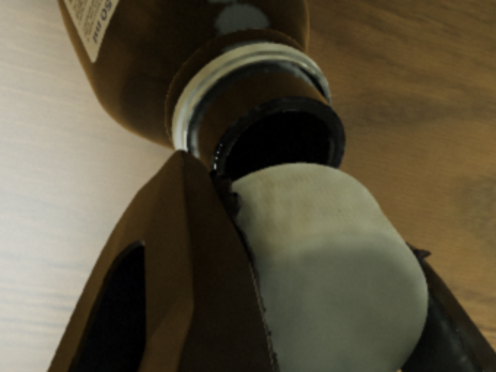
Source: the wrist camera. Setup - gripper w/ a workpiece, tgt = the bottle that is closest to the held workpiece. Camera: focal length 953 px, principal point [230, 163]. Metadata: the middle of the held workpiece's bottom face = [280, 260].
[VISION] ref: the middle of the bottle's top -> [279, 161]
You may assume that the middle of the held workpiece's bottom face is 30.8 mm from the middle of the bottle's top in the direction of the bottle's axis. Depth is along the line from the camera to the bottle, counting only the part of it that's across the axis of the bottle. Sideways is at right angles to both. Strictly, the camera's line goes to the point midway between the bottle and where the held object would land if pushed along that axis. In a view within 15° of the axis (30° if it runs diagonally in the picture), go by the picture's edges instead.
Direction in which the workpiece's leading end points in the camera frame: [-0.27, -0.47, 0.84]
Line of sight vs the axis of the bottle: 42 degrees
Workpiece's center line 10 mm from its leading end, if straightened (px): [309, 311]
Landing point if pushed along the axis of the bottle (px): [210, 135]
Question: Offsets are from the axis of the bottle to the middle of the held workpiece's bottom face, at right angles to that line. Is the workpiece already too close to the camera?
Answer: Yes
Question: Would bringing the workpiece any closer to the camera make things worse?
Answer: Yes
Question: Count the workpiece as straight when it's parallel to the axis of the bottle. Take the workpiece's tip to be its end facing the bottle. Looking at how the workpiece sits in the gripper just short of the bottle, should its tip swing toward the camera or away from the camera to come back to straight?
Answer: Its tip should swing 8° toward the camera.
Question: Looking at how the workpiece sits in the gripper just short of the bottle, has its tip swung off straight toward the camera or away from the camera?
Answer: Its tip has swung 8° away from the camera.
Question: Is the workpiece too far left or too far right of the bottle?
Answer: left
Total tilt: 8 degrees
